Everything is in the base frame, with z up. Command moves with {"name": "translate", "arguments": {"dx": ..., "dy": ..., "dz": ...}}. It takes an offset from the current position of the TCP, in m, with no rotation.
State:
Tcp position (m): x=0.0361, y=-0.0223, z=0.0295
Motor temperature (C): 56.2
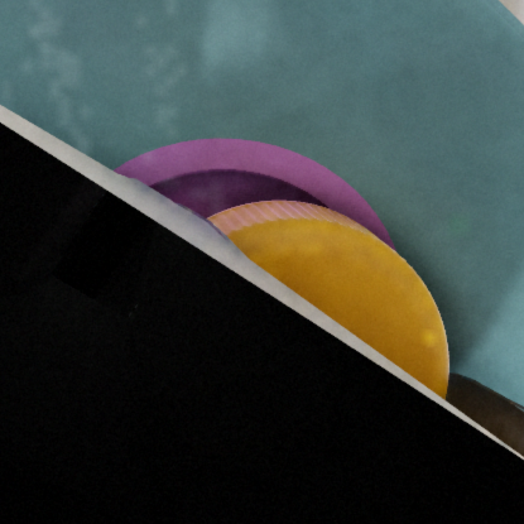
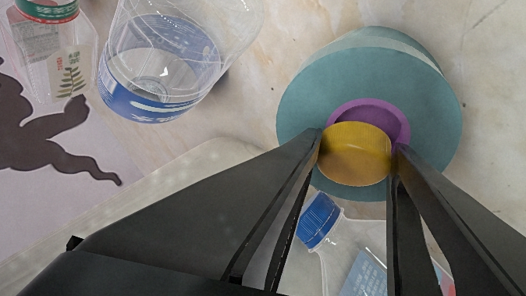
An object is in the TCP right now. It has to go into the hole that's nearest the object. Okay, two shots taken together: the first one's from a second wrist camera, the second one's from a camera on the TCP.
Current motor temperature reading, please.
56.2 C
